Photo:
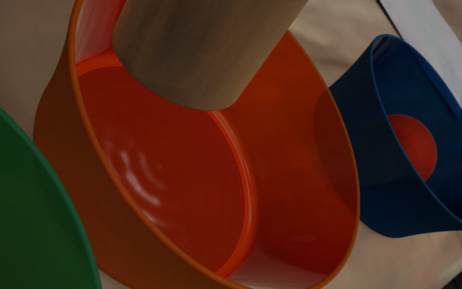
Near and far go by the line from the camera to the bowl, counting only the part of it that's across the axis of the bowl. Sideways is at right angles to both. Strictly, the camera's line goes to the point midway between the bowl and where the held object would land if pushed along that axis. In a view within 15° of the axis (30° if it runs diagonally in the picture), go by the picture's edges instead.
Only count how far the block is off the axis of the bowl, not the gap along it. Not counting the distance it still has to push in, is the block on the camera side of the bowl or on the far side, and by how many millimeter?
On the camera side, 22 mm.
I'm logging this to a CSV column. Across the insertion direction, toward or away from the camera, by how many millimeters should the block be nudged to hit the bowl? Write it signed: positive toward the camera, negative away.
-22
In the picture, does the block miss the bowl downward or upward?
It misses upward in the picture.
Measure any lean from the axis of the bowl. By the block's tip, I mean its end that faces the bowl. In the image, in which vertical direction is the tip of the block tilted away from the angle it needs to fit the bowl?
Down
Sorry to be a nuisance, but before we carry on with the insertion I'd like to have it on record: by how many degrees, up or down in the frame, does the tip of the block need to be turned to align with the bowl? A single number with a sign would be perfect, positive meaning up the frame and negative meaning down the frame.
+17°
